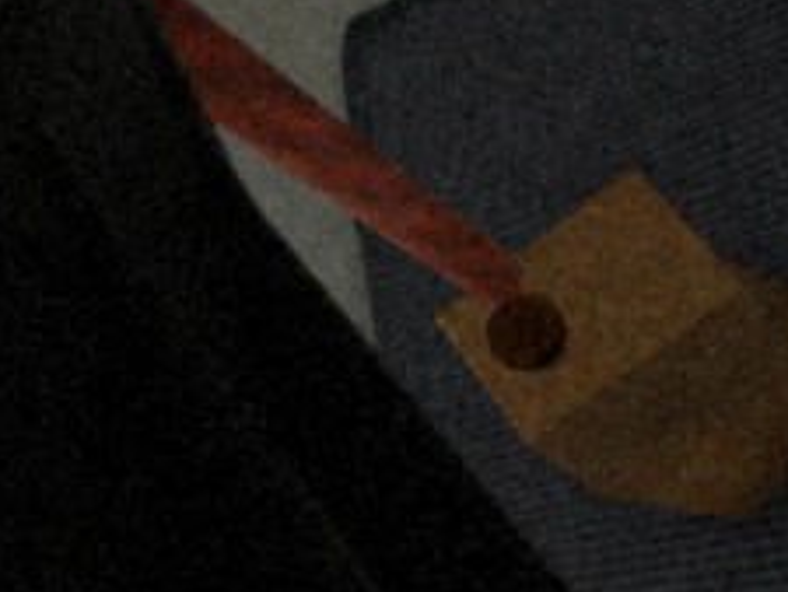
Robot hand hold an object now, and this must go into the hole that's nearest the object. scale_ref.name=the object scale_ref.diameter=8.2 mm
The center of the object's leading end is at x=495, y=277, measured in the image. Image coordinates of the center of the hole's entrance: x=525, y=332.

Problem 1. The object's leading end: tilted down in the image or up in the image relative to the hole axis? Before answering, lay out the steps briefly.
Leading end at x=495, y=277
50 mm back along its center line: x=391, y=202
If it were straight, that would be at x=378, y=165
The difference has a component of 37.6 px down in the image
At about 7.25 px/mm, that's 37.6 / 7.25 = 5.2 mm
Its tail end leans asin(5.2 / 50) = 6° that way, so its leading end points up in the image
Final answer: Up
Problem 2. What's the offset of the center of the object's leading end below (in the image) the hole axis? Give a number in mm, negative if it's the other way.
2.1
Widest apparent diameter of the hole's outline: 81 px
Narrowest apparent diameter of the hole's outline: 78 px
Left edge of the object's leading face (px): x=468, y=282
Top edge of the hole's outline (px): x=518, y=294
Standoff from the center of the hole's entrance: 37.2 mm
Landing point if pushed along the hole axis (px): x=559, y=338
